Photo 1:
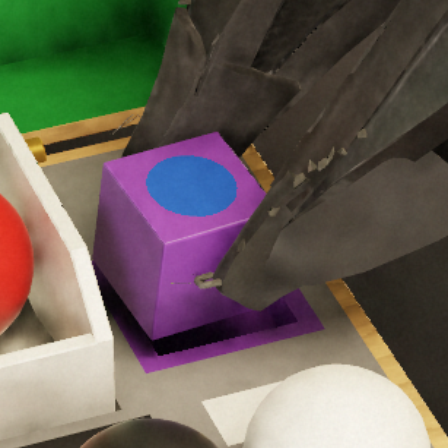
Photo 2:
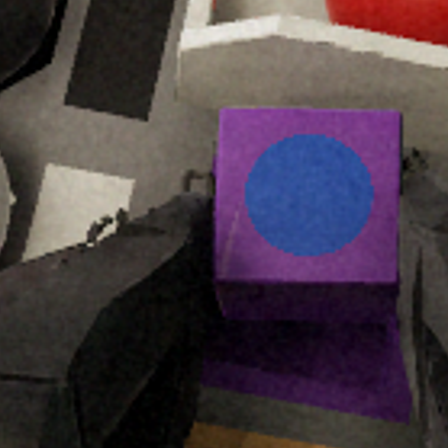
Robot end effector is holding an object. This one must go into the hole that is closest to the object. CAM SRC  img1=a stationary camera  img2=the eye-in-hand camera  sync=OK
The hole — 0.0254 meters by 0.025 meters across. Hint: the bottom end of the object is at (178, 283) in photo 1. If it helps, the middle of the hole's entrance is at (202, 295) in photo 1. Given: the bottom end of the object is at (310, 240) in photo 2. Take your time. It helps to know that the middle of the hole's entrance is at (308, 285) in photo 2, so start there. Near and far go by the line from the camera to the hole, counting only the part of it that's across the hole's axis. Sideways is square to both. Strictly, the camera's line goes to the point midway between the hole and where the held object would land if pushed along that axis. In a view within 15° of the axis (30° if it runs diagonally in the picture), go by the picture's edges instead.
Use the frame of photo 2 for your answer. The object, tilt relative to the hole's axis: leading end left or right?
right

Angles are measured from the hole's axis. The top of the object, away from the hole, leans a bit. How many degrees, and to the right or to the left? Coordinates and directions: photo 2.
6° to the left

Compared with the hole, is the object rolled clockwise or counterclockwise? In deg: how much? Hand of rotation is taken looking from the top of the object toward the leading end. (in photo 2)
9° counterclockwise

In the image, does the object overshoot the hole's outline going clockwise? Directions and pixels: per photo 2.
No.

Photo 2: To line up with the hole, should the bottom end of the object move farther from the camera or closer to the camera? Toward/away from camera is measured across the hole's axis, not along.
closer

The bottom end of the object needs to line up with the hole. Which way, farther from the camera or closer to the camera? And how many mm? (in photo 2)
4.4 mm closer

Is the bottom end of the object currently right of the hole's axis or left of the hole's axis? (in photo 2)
left

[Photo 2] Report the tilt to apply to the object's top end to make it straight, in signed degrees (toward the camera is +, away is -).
-6°

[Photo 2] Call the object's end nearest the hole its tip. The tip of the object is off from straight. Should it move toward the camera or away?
toward
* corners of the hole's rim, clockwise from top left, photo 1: (108, 268), (245, 237), (298, 323), (157, 356)
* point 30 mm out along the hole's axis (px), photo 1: (201, 152)
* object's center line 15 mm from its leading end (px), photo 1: (187, 217)
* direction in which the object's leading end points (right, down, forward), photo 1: [-0.13, 0.74, 0.66]
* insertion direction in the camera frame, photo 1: [-0.01, 0.80, 0.61]
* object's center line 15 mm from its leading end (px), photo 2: (309, 210)
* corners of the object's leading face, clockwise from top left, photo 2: (231, 160), (393, 163), (392, 324), (223, 320)
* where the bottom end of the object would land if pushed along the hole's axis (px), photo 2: (305, 251)
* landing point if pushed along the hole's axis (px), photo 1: (178, 306)
